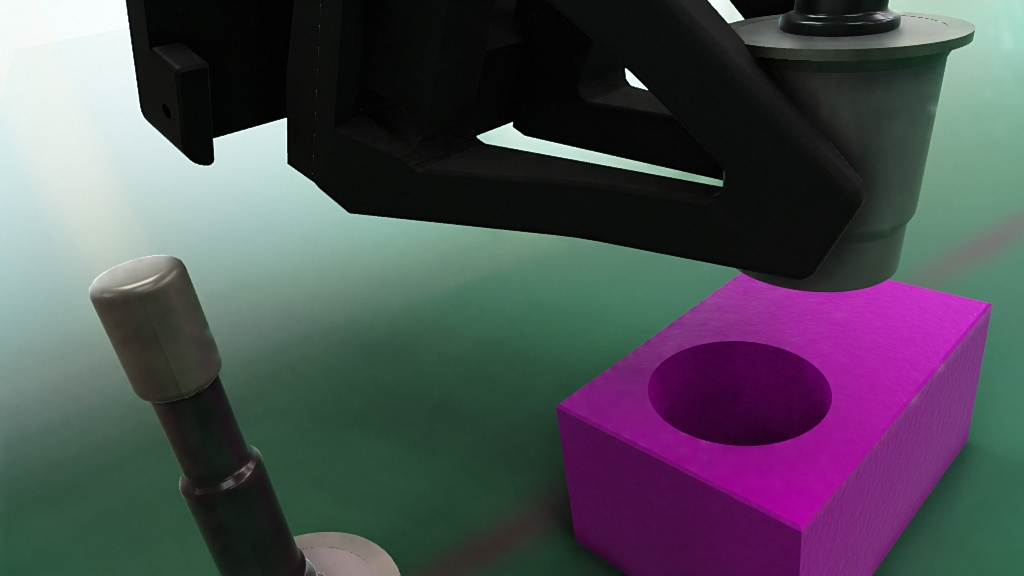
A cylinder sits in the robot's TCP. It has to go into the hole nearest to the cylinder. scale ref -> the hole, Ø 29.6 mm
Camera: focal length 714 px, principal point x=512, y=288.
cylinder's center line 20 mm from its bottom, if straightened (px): x=814, y=124
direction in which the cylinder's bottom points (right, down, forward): [0.07, 0.88, 0.46]
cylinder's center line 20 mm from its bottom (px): x=824, y=123
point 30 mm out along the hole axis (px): x=736, y=225
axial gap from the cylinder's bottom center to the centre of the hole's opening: 24.7 mm
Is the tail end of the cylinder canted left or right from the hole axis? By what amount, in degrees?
right, 4°
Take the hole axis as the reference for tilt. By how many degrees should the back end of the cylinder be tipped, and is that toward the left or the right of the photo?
4°, toward the left.
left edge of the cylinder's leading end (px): x=723, y=249
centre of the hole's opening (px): x=736, y=387
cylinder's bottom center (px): x=807, y=255
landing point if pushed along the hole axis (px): x=801, y=388
